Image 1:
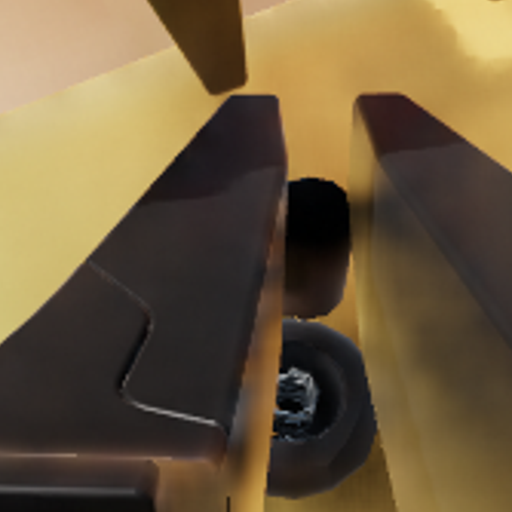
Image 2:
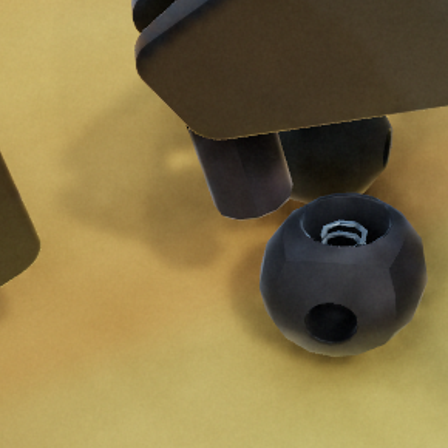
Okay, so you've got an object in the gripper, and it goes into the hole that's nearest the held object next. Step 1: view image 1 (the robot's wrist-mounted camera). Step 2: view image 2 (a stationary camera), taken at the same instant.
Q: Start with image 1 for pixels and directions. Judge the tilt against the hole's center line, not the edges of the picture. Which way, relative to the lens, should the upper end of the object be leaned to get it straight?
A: Toward the lens

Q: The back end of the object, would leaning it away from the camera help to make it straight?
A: No

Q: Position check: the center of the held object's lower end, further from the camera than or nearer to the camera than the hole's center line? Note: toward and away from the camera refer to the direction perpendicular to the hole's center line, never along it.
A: further

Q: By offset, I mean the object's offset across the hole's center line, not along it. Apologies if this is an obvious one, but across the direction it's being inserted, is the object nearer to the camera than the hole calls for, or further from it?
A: further
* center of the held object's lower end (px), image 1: [303, 287]
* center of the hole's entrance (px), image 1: [294, 391]
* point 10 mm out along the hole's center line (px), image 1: [299, 364]
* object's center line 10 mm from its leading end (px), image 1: [310, 227]
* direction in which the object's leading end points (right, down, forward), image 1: [0.01, 0.70, 0.71]
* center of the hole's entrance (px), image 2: [347, 219]
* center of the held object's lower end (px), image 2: [255, 198]
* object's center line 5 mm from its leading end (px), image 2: [242, 159]
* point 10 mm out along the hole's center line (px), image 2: [349, 141]
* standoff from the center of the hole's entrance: 3 mm
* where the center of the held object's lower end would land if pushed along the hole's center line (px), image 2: [255, 224]
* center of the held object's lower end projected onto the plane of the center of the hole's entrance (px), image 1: [302, 297]

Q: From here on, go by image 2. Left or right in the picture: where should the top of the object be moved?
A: Right

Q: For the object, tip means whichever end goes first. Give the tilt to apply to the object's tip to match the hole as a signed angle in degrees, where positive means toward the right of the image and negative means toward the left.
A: -13°
